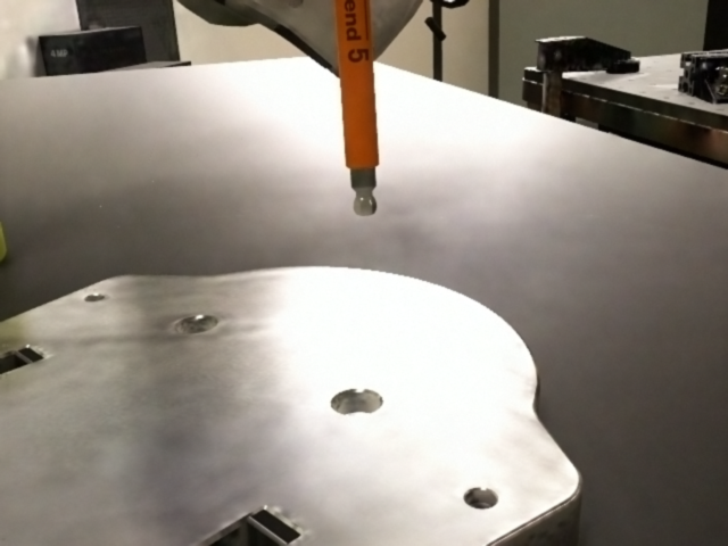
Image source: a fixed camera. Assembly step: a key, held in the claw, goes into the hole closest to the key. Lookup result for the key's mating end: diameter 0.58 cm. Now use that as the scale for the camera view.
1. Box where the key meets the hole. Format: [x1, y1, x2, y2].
[180, 50, 620, 490]
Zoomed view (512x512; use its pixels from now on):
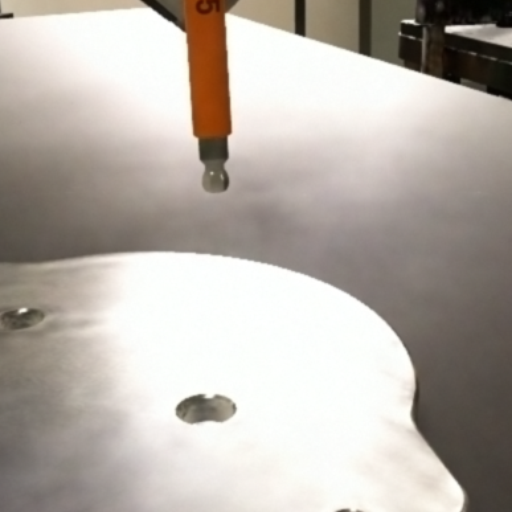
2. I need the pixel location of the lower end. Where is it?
[216, 191]
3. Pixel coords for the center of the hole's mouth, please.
[205, 409]
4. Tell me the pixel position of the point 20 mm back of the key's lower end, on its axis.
[210, 90]
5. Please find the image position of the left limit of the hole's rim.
[177, 410]
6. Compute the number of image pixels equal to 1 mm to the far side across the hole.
2.4
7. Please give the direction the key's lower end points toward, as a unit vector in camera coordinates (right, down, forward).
[0.06, 0.96, 0.28]
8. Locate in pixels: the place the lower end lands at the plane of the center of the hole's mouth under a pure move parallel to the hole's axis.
[225, 394]
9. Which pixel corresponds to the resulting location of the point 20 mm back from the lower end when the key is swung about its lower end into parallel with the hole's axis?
[211, 91]
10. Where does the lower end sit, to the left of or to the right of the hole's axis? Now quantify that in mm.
4.3 mm right
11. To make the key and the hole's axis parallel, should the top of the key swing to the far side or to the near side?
Near side
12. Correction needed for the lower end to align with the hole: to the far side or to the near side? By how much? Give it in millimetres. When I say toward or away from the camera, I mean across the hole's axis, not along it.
5.8 mm to the near side
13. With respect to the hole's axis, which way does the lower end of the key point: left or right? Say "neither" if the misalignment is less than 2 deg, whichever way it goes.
neither
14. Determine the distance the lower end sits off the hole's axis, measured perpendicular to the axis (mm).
7.3
